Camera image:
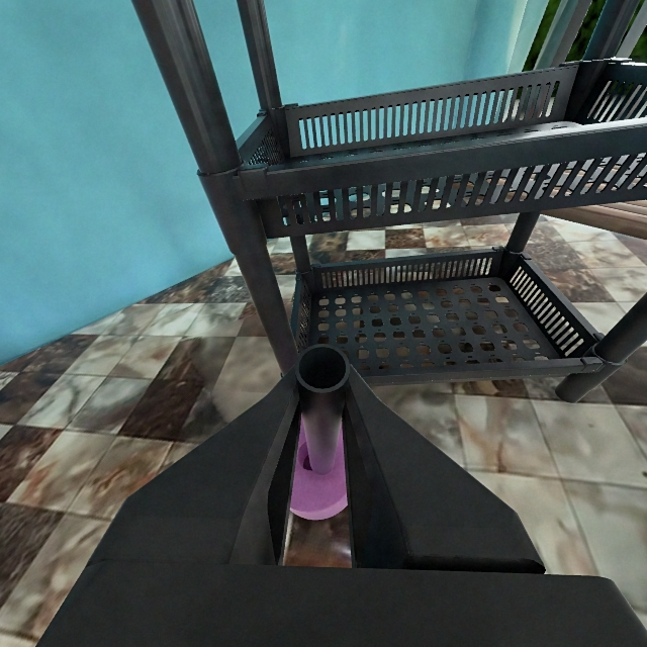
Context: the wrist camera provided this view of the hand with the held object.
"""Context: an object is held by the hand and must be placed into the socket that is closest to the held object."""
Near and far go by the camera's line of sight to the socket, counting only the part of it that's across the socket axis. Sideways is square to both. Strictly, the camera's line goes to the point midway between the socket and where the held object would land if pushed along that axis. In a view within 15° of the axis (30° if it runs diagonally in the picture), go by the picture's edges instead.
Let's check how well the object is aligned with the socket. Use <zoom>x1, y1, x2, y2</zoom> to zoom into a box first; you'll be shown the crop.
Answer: <zoom>270, 400, 380, 510</zoom>
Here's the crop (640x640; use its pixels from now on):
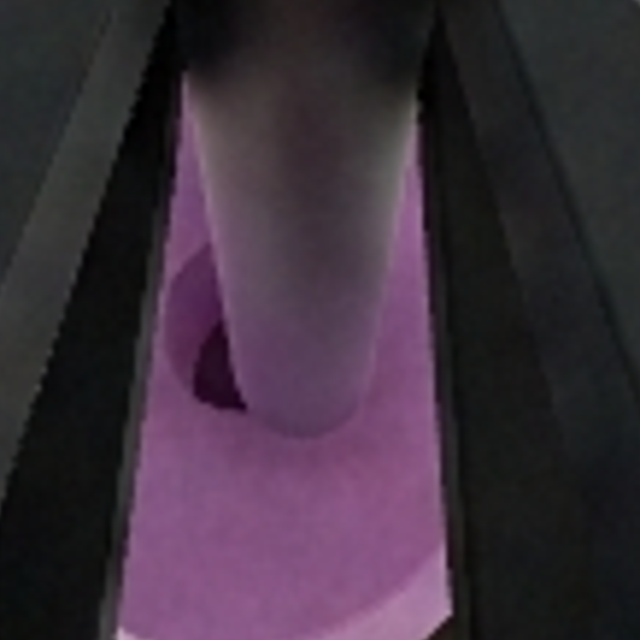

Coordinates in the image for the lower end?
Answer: (303, 359)

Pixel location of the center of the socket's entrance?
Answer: (244, 318)

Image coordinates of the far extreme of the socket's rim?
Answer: (213, 240)

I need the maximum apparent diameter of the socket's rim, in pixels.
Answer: 183 px

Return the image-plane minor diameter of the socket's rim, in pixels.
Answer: 165 px

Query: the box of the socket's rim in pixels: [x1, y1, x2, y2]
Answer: [160, 231, 328, 412]

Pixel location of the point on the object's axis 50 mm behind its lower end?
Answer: (303, 253)

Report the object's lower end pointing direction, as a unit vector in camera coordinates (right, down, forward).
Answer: [0.00, 0.61, 0.79]

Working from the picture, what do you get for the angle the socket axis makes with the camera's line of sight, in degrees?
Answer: 20.2°

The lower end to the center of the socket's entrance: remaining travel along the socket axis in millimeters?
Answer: 4.0 mm

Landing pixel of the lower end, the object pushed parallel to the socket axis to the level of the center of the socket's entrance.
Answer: (307, 370)

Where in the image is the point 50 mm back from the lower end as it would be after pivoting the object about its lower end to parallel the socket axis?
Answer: (245, 200)

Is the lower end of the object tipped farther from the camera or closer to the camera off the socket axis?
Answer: Farther

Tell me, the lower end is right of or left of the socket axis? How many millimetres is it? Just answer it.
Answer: Right, 5.0 mm

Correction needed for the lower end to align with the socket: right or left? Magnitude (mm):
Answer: Left, 5.0 mm

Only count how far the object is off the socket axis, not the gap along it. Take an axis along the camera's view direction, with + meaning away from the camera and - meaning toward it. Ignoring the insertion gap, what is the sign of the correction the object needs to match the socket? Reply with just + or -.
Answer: +
